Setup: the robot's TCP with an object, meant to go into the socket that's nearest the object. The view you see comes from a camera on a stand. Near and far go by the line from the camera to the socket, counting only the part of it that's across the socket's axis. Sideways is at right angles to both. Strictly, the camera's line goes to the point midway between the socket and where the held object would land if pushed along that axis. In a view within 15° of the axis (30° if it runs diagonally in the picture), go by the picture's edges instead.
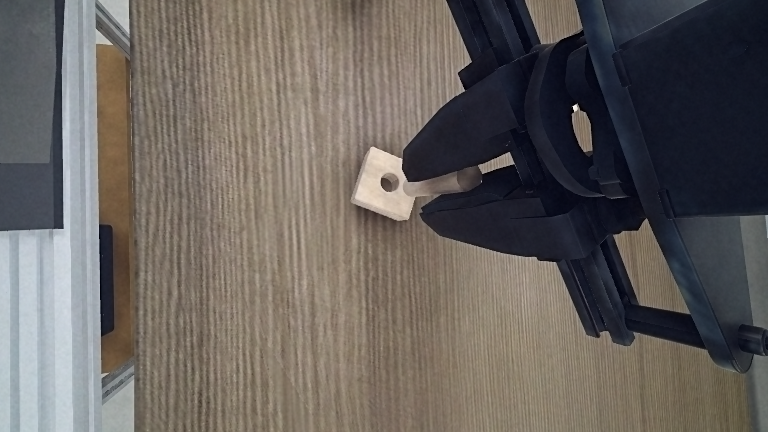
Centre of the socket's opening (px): [390, 182]
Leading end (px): [411, 187]
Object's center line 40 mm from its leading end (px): [458, 178]
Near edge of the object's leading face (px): [403, 191]
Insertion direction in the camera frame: [-0.24, 0.05, 0.97]
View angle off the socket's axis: 18.0°
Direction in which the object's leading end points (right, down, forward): [-0.28, -0.03, 0.96]
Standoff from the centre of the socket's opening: 19.2 mm
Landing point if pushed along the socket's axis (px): [398, 192]
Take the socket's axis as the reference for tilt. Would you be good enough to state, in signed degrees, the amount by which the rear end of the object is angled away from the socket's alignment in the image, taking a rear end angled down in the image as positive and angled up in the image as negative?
+5.2°
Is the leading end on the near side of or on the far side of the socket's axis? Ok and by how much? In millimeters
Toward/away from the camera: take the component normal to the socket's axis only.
Far side, 1.6 mm
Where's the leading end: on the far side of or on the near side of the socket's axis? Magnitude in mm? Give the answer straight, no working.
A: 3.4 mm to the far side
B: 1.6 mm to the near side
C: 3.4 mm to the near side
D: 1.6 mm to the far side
D
